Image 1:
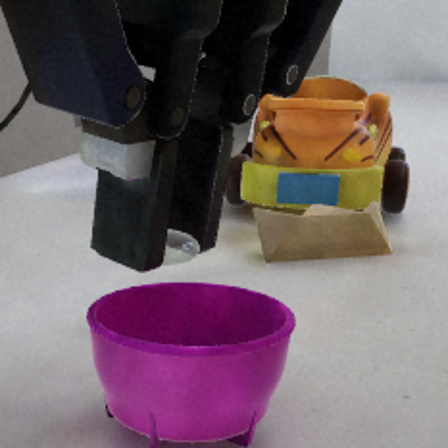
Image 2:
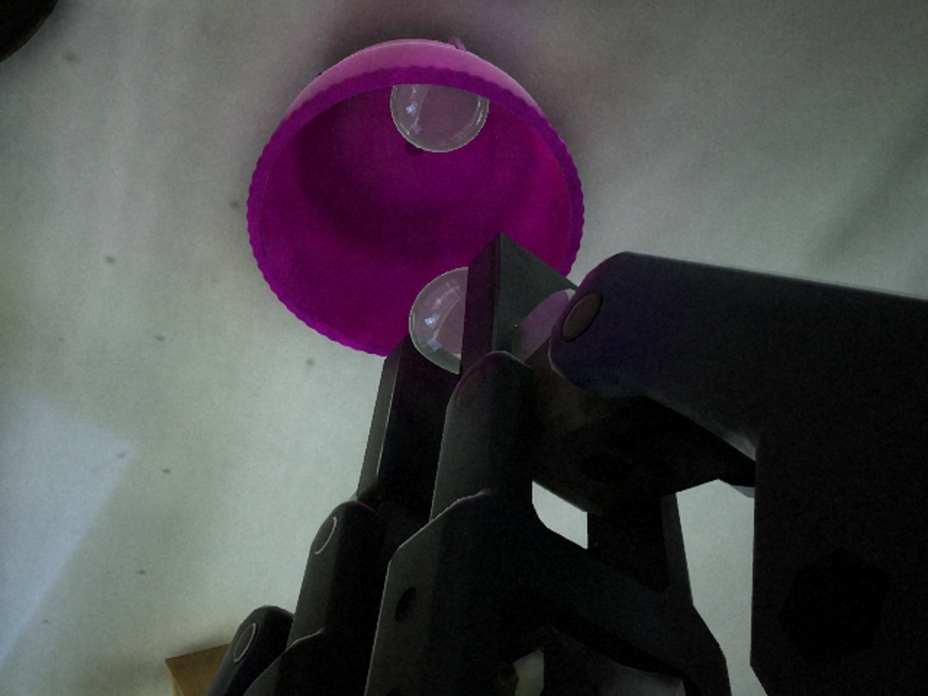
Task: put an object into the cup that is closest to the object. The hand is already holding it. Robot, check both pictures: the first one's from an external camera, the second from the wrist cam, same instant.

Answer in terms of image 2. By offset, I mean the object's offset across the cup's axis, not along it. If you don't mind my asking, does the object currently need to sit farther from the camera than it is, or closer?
closer

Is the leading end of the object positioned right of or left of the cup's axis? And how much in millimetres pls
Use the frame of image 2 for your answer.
right, 8.1 mm
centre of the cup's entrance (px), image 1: (189, 311)
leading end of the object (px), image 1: (162, 256)
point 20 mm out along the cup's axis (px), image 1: (192, 243)
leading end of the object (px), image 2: (471, 313)
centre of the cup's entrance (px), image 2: (417, 234)
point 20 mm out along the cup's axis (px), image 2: (420, 303)
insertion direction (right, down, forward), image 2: [-0.06, -0.65, 0.76]
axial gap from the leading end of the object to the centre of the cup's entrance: 14.1 mm
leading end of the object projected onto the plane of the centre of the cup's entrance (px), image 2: (465, 266)
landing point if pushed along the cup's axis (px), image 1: (161, 303)
